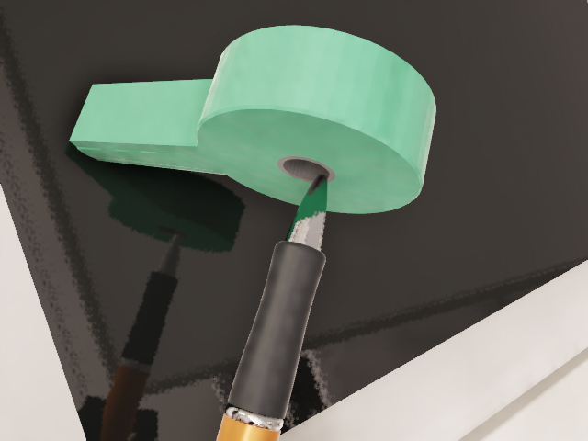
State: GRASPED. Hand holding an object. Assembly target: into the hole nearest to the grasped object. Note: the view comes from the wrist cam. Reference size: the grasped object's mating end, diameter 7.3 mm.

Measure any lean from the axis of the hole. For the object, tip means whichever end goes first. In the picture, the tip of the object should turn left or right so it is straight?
left
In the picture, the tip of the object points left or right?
right
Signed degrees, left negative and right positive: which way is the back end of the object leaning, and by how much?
-2°
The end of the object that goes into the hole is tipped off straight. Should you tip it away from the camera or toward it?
away
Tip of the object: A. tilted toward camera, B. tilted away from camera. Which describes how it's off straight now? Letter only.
A
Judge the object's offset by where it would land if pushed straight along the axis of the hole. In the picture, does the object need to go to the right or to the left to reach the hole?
It needs to go to the left.
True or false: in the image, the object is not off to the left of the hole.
True
